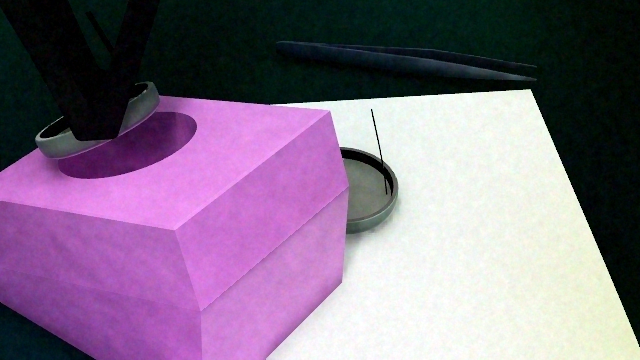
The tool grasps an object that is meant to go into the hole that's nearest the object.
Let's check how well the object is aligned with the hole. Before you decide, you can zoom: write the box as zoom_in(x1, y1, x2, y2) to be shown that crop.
zoom_in(0, 0, 340, 340)
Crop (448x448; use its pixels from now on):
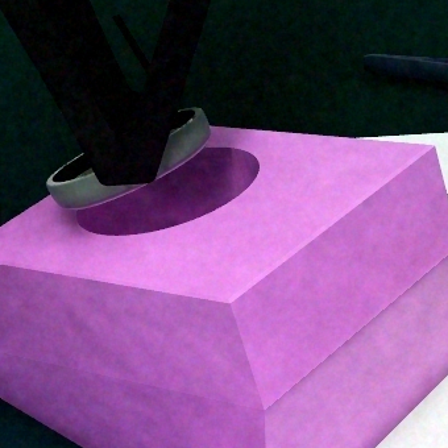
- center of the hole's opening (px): (167, 189)
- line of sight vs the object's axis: 80°
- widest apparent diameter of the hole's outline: 191 px
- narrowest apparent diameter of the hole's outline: 70 px
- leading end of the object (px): (138, 174)
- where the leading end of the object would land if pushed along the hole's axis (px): (146, 198)

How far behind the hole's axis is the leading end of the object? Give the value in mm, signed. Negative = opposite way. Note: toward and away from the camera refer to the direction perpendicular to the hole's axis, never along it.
-1
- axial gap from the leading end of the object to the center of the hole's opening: 8 mm
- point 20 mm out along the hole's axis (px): (147, 126)

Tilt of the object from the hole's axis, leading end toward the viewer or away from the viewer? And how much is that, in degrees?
11° toward

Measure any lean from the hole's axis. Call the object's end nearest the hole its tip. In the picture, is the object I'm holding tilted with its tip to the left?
No

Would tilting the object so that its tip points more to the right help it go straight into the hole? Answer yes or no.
no
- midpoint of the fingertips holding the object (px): (134, 163)
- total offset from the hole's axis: 7 mm
